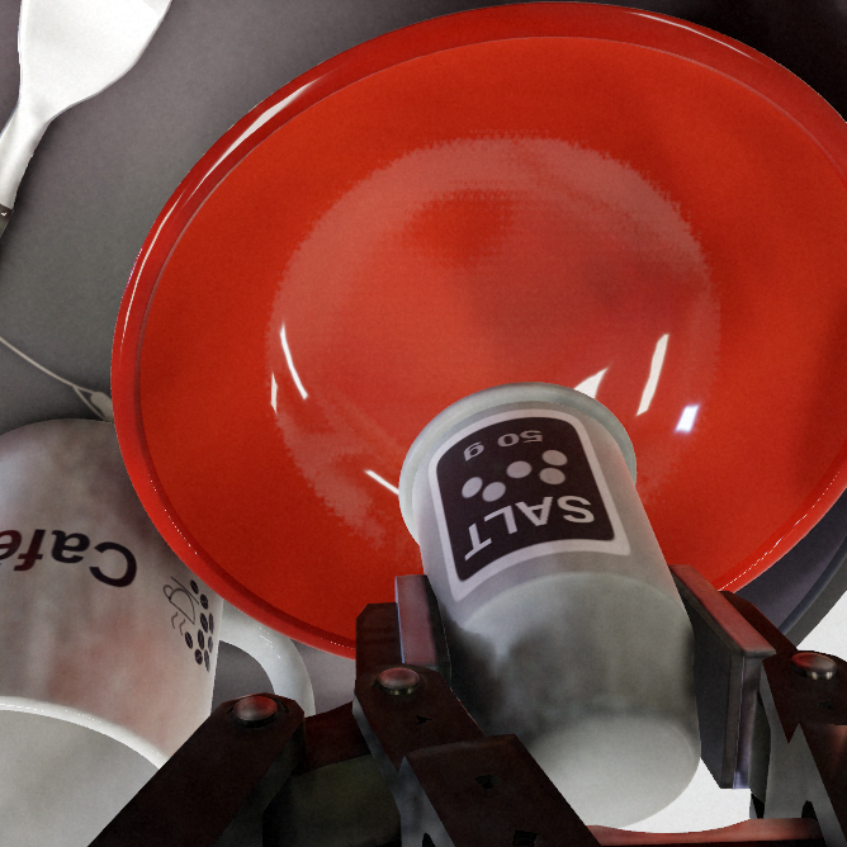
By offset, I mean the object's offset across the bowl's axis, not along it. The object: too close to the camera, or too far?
Too far
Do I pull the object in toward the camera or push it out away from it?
Pull it in toward the camera, 1 mm.
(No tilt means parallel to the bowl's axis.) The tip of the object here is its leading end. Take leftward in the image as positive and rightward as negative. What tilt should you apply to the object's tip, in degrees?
-2°
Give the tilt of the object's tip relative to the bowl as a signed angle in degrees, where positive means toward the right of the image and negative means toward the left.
-2°
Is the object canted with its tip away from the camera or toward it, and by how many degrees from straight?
Tip away from the camera, 5°
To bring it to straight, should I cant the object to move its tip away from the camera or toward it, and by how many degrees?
Tip toward the camera, 5°
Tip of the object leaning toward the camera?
No
